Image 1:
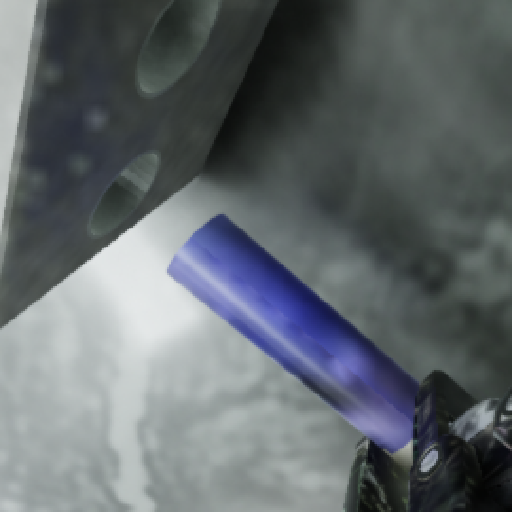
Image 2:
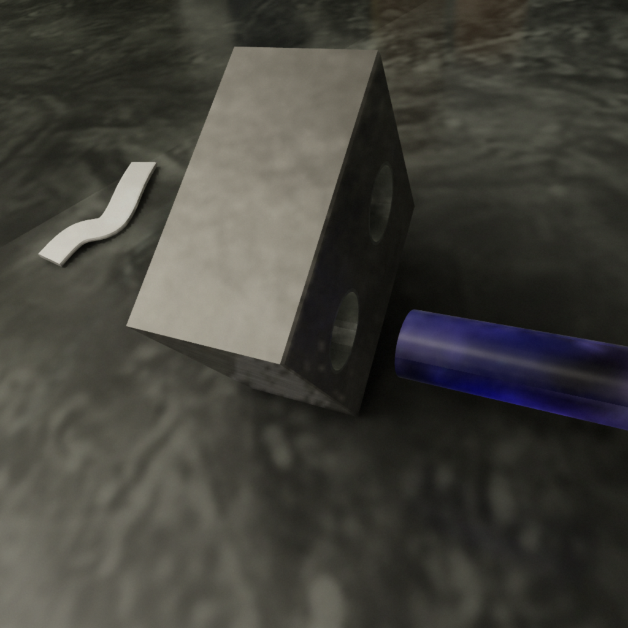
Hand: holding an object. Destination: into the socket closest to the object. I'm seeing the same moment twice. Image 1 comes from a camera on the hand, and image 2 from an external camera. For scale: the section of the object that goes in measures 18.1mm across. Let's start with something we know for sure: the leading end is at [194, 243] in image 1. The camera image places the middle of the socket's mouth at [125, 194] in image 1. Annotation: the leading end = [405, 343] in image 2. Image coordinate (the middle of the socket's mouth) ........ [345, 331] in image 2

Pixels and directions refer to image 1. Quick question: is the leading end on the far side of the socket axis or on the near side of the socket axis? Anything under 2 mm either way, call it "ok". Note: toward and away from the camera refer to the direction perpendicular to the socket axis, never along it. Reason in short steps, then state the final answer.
Image 1: leading end at [194, 243], socket at [125, 194]
Image 2: leading end at [405, 343], socket at [345, 331]
Let g be the gap along the axis, d the offset away from image 1's camera, and s the offset downward in image 1
s ≈ -0.1 mm
In image 1 it looks 15.6 mm out along the axis: 0.96 g + 0.28 d = 15.6
In image 2 it looks -0.3 mm across the axis (down is positive): 0.86 d + 0.51 s = -0.3
Solving: g = 16.3 mm, d = -0.3 mm
=> ok
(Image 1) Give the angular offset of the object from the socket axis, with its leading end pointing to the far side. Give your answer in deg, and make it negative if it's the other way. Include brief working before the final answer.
If it were straight, the object would be seen about 80° from end-on
It's seen about 76° from end-on
Its rear end leans 80 - 76 = 4° to the near side, so its leading end points to the far side
=> 4
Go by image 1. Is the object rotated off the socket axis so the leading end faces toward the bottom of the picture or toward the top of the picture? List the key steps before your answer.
Leading end at [194, 243]
50 mm back along its center line: [373, 388]
If it were straight, that would be at [380, 375]
The difference has a component of 14.4 px toward the bottom of the picture
At about 4.27 px/mm, that's 14.4 / 4.27 = 3.4 mm
Its rear end leans asin(3.4 / 50) = 4° that way, so its leading end points toward the top of the picture
=> Up
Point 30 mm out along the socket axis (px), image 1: [248, 282]
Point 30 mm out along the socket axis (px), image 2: [459, 356]
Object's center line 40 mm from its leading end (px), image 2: [578, 374]
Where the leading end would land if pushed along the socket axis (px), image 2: [345, 330]
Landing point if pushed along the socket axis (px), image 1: [125, 193]
